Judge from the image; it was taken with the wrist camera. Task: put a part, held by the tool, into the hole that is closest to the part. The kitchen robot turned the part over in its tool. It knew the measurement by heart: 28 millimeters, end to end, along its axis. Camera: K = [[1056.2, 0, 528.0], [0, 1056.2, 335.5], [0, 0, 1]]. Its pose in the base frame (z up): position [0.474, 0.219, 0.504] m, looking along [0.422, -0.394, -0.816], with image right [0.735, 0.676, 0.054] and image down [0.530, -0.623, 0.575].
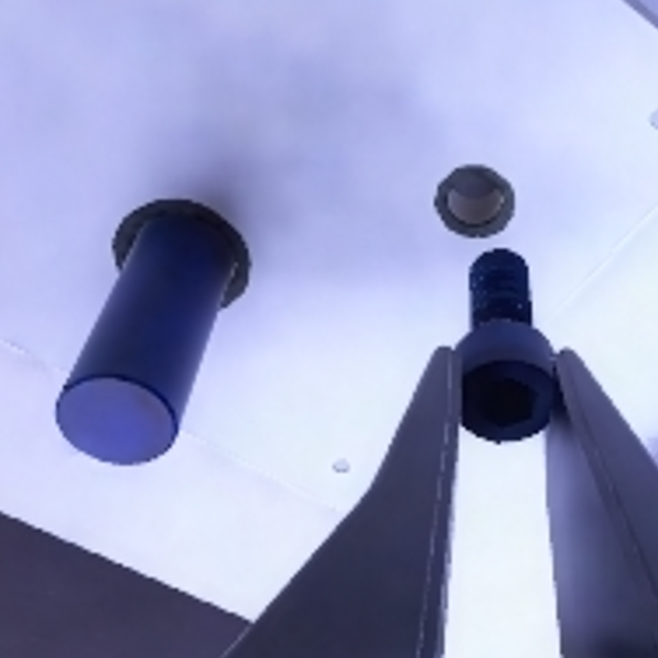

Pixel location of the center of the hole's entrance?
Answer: (475, 202)
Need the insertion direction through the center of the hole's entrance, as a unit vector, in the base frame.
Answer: [0.00, 0.00, -1.00]
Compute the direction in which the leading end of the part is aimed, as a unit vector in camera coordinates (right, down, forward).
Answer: [-0.05, -0.59, 0.81]
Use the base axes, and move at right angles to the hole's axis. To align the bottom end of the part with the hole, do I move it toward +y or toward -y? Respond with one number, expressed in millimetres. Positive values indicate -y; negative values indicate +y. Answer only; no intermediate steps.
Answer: 6.3
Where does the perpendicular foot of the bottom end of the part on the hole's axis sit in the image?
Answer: (478, 308)
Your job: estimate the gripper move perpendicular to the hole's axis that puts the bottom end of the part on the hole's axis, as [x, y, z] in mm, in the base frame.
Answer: [1.8, -6.3, 0.0]
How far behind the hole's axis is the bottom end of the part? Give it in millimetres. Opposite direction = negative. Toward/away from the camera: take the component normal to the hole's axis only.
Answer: -5.8
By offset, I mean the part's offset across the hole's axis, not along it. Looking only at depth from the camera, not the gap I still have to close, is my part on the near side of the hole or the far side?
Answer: It's on the near side.
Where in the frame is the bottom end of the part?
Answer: (499, 271)
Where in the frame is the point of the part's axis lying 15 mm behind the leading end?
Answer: (502, 336)
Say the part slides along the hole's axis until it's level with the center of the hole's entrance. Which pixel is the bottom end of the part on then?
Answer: (492, 169)
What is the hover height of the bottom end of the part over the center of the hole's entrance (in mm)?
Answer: 30.9
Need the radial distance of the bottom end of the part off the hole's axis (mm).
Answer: 6.6
